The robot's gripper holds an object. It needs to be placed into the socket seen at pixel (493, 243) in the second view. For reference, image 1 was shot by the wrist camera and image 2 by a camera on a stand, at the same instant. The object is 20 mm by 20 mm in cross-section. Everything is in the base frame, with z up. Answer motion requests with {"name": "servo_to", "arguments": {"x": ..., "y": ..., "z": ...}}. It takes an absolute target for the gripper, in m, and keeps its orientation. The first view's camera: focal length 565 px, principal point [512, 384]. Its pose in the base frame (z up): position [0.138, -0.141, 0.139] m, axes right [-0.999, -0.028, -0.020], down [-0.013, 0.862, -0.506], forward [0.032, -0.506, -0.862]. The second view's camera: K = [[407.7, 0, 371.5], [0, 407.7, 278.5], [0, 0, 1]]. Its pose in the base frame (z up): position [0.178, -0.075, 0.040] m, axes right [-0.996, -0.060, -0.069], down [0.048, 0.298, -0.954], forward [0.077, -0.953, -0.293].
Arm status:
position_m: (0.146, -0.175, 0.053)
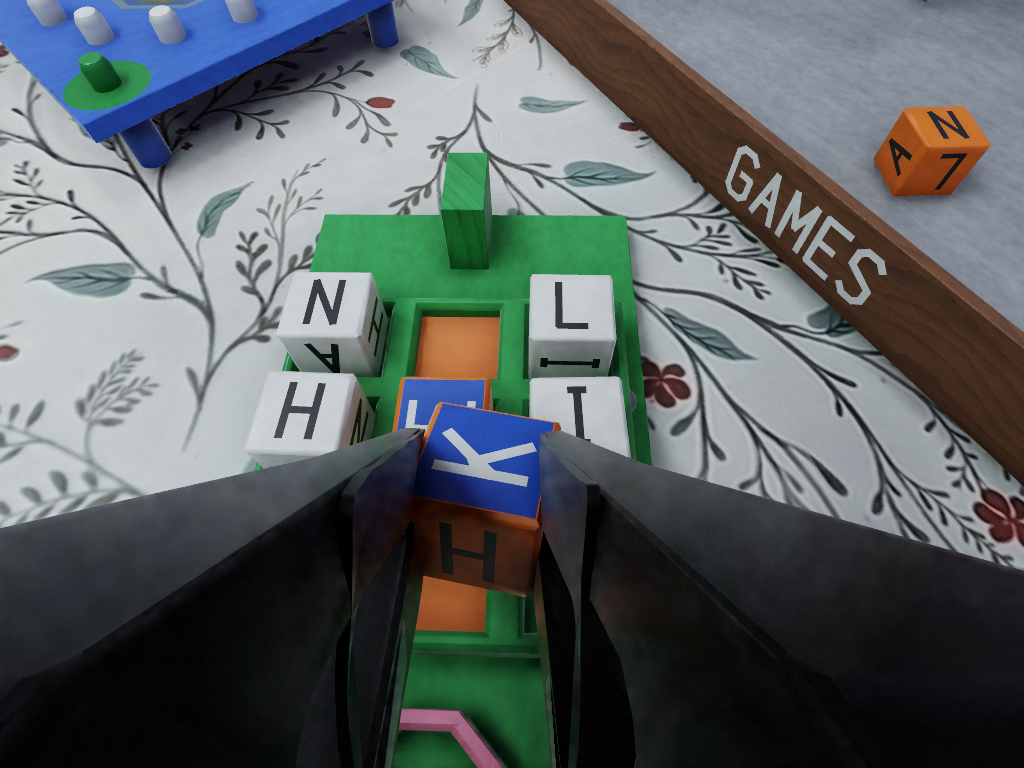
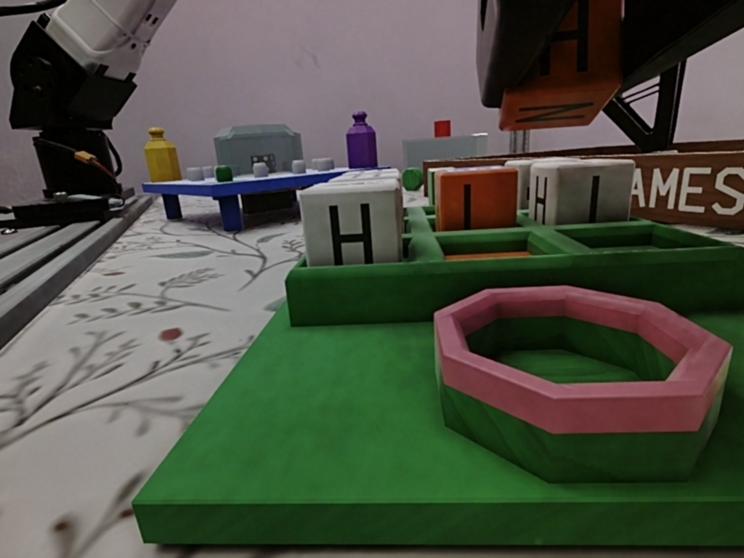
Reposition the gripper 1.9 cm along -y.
{"name": "servo_to", "arguments": {"x": 0.146, "y": -0.194, "z": 0.053}}

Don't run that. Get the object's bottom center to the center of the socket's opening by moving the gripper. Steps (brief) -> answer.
Now at (0.146, -0.175, 0.053)
Move by (0.012, 0.001, -0.026)
x: 0.146 + 0.012 = 0.158
y: -0.175 + 0.001 = -0.174
z: 0.053 - 0.026 = 0.027
Answer: {"name": "servo_to", "arguments": {"x": 0.158, "y": -0.174, "z": 0.027}}
